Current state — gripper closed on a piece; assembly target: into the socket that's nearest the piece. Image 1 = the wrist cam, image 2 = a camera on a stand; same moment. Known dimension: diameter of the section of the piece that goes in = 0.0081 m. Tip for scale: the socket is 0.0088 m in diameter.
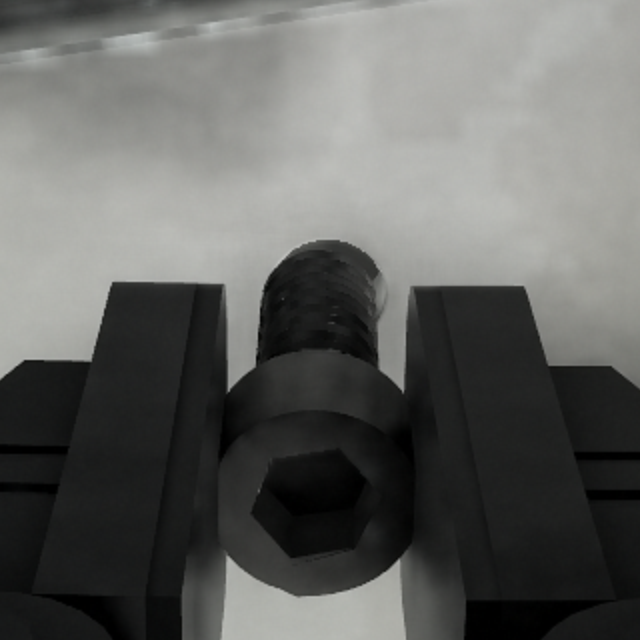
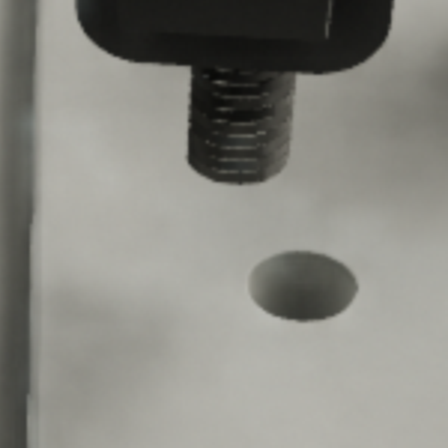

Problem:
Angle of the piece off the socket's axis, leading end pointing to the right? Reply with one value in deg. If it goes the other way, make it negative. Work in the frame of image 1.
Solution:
-1

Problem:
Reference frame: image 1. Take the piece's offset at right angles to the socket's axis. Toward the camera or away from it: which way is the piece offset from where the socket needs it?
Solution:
Toward

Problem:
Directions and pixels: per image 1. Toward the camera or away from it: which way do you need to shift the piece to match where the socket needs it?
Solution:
Away

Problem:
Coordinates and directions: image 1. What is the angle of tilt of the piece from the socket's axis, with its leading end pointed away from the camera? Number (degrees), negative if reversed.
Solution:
-1

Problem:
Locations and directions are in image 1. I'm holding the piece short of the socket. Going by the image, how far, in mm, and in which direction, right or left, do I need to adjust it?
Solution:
0.7 mm, right
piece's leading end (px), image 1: (318, 300)
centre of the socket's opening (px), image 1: (328, 293)
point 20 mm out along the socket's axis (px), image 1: (319, 409)
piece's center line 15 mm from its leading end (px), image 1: (316, 399)
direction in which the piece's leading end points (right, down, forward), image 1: [0.02, -0.39, 0.92]
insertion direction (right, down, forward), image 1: [0.05, -0.38, 0.92]
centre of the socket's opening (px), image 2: (301, 284)
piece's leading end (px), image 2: (237, 159)
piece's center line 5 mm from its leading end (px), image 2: (240, 112)
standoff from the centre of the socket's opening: 14.2 mm
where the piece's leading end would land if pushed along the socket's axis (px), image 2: (233, 280)
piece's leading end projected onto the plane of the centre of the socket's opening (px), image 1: (324, 226)
